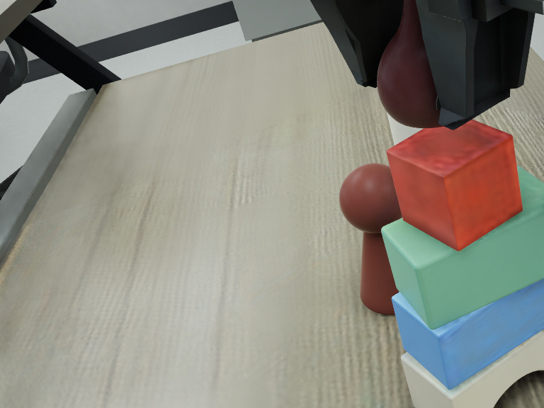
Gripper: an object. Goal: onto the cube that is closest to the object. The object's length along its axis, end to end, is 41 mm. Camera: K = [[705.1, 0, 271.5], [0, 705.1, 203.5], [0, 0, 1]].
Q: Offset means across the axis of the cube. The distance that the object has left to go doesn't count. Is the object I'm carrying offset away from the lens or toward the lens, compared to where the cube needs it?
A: It's offset toward the lens.
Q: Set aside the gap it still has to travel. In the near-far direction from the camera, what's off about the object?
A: It's too near the camera.
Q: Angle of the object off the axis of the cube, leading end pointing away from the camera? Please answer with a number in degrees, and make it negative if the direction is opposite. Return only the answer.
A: 3.8
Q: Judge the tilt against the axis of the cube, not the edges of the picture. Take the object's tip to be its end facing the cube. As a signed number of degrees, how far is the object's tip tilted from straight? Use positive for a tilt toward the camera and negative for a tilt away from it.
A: -3.8°
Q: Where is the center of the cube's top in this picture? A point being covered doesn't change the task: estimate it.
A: (447, 141)
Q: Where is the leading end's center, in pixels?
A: (434, 104)
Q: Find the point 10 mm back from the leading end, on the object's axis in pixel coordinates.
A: (431, 75)
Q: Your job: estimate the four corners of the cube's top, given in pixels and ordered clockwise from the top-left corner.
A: (383, 148), (452, 110), (516, 133), (441, 177)
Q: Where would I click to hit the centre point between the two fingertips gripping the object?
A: (430, 91)
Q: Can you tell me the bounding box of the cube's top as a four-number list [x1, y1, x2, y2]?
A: [383, 110, 516, 177]
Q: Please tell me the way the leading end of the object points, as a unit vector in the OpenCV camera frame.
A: [0.23, 0.78, 0.58]
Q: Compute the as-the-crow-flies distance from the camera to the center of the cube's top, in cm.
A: 23.6 cm
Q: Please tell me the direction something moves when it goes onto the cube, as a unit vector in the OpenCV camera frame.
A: [0.28, 0.81, 0.51]
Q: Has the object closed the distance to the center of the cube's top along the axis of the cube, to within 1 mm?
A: no
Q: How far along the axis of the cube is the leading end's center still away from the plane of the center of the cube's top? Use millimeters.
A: 14.5 mm
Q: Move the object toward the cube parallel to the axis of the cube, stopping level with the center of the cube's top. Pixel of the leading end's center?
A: (441, 144)
